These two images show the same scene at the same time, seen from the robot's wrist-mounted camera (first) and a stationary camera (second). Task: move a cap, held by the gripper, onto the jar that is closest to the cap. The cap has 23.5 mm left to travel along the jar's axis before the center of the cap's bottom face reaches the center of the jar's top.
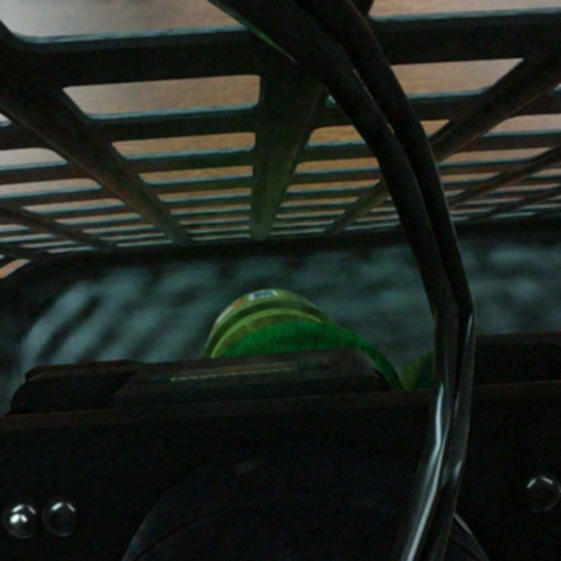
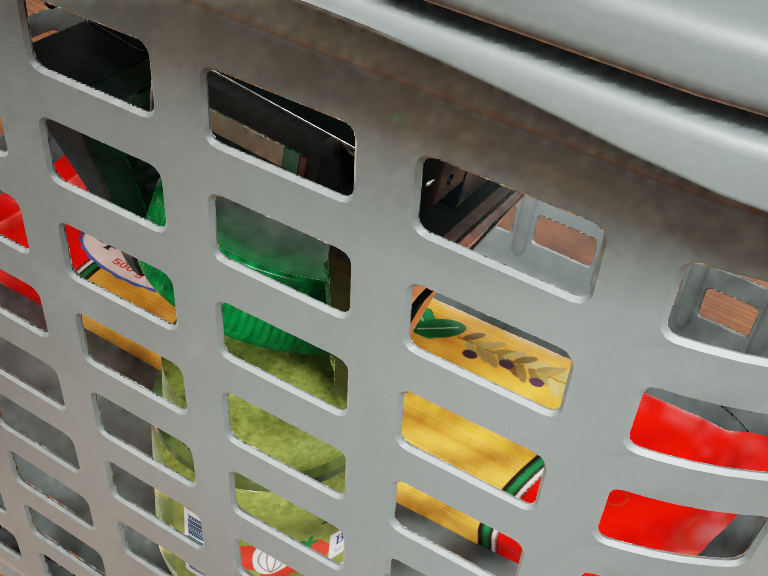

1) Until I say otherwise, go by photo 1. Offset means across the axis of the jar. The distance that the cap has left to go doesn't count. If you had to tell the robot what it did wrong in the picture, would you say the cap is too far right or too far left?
I'd say it's too far right.

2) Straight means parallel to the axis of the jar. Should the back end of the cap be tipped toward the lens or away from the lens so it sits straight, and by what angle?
Toward the lens, 15°

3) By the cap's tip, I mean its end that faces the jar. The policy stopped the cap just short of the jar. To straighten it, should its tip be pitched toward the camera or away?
Its tip should be pitched away from the camera.

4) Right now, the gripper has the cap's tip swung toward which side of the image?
Right

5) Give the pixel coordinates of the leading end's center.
(301, 414)

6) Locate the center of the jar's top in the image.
(283, 393)

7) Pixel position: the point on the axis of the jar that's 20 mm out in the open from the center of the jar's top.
(288, 411)

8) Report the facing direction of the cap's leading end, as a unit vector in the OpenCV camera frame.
[0.02, -0.35, 0.94]

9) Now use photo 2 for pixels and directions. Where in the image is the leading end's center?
(262, 279)

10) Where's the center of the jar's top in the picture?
(271, 351)

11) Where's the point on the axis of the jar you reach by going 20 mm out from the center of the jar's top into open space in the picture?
(273, 295)

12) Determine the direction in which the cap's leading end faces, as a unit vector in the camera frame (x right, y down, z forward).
[-0.34, 0.83, 0.44]

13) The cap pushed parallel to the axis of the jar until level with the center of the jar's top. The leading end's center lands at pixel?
(260, 345)

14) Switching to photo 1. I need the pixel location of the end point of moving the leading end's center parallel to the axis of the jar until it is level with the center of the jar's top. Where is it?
(293, 393)

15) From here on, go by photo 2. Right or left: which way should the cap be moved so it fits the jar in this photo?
right

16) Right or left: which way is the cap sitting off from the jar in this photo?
left

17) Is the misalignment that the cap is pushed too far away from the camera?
Yes
